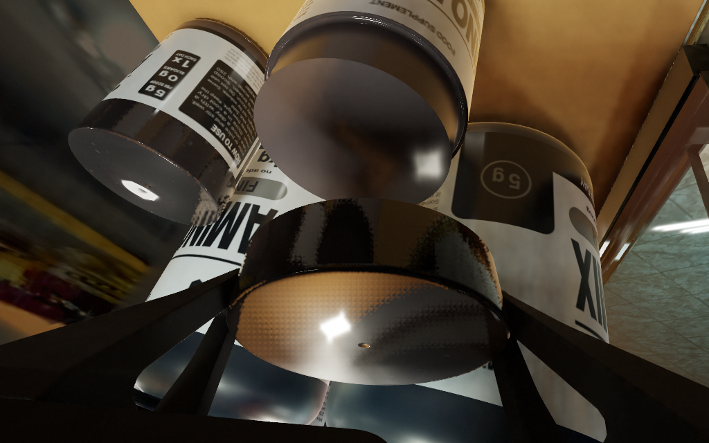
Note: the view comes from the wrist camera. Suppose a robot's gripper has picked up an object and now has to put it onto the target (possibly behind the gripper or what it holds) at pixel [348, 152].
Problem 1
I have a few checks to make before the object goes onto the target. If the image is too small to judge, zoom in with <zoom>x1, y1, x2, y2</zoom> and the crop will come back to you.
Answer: <zoom>190, 0, 610, 420</zoom>
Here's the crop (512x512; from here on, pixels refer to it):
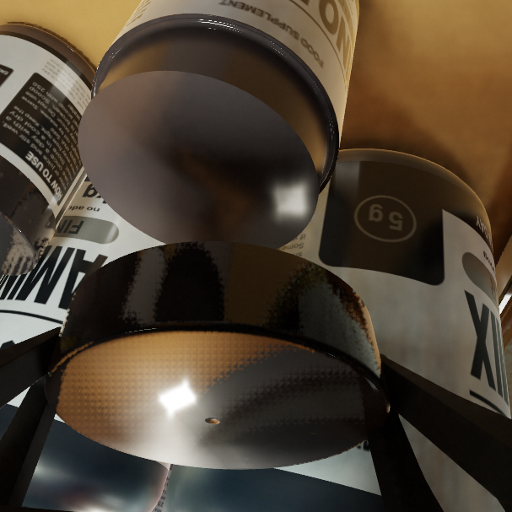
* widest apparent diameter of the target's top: 250 px
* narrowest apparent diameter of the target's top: 171 px
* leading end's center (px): (216, 343)
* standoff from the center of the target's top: 47.0 mm
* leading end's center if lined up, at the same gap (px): (148, 302)
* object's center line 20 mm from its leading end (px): (213, 405)

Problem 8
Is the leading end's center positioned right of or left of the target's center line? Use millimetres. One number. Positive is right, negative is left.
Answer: 23.2

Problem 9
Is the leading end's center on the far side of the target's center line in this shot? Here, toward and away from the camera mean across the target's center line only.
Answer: yes

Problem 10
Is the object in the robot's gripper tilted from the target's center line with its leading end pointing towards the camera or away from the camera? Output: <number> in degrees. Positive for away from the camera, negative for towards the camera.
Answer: 11
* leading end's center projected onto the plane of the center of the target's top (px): (247, 229)
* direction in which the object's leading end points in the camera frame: [0.07, -0.75, 0.66]
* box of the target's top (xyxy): [78, 73, 317, 257]

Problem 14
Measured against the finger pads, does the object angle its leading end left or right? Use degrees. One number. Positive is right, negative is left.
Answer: 0

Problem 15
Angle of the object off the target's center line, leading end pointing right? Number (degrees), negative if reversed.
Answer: -10

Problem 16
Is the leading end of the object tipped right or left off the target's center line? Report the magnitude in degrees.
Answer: left, 10 degrees
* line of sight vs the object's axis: 59 degrees
